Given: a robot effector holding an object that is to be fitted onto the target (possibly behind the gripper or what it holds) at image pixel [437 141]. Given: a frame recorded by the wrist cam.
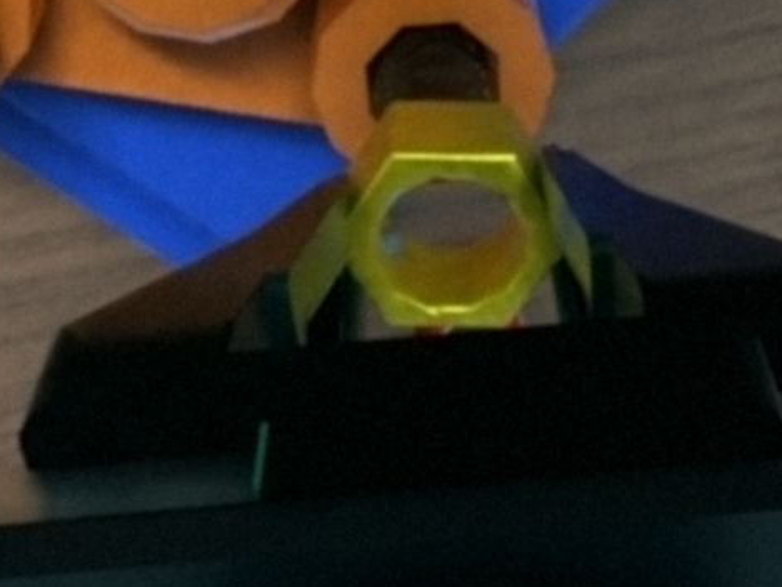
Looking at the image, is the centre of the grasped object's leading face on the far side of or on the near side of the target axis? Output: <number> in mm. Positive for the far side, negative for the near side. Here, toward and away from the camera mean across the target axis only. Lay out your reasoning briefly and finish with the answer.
Leading end at (448, 187), target at (437, 141)
Gap along the axis ≈ 20.1 mm
Pushed straight on, it lands at (438, 124)
Its miss has a component of 16.9 px to the near side
Scale that way ≈ 5.3 px/mm
Offset = 16.9 / 5.3 = 3.2 mm
=> -3.2

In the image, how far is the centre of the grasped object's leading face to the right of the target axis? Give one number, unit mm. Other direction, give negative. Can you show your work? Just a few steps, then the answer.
Leading end at (448, 187), target at (437, 141)
Gap along the axis ≈ 20.1 mm
Pushed straight on, it lands at (438, 124)
Its miss has a component of 3.0 px right
Scale that way ≈ 6.03 px/mm
Offset = 3.0 / 6.03 = 0.5 mm
=> 0.5

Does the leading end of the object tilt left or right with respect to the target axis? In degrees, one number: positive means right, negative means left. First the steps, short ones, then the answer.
Leading end at (448, 187)
10 mm back along its center line: (449, 222)
If it were straight, that would be at (454, 222)
The difference has a component of 4.4 px left
At about 6.82 px/mm, that's 4.4 / 6.82 = 0.6 mm
Its back end leans asin(0.6 / 10) = 3° that way, so its leading end points right
=> 3

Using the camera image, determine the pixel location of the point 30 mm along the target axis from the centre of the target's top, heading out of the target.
(453, 240)

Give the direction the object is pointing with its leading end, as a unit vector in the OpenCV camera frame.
[-0.03, -0.56, 0.83]
